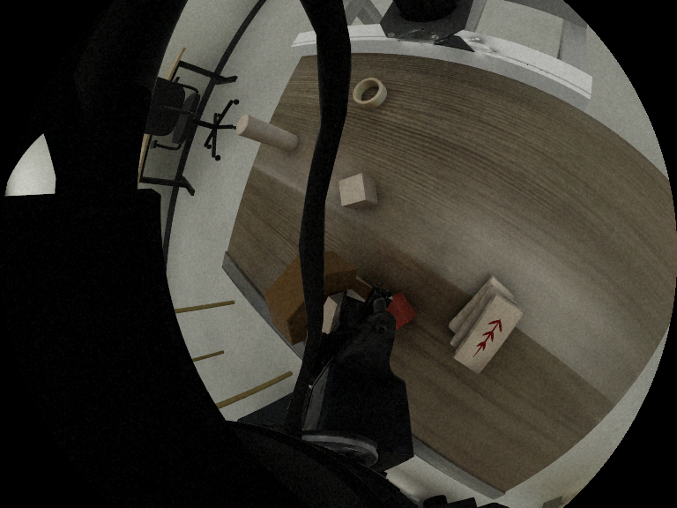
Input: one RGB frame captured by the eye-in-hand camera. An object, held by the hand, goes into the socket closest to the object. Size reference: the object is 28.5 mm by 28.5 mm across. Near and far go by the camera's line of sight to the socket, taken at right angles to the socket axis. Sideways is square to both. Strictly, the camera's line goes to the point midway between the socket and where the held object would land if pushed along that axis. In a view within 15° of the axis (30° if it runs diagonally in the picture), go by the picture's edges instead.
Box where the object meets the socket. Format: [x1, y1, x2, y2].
[270, 250, 370, 350]
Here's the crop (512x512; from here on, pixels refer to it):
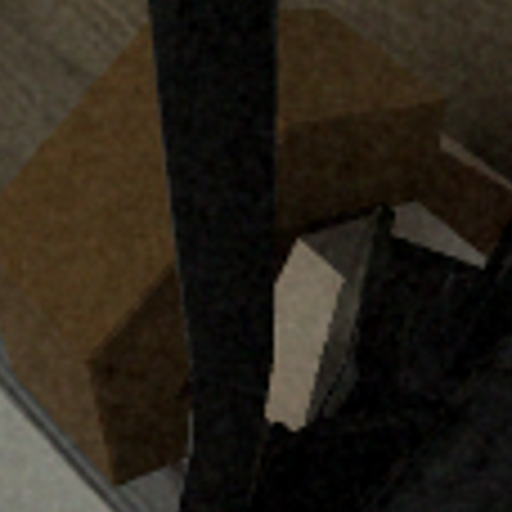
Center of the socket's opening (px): [282, 300]
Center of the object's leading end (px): [324, 289]
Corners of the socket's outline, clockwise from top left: [254, 236], [385, 201], [305, 350], [174, 401]
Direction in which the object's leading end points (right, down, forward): [-0.69, -0.53, 0.49]
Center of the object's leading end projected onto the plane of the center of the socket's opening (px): [310, 277]
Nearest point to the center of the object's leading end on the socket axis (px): [296, 312]

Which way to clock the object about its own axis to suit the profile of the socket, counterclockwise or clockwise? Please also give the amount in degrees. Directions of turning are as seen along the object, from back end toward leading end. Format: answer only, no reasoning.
Clockwise, 3 degrees
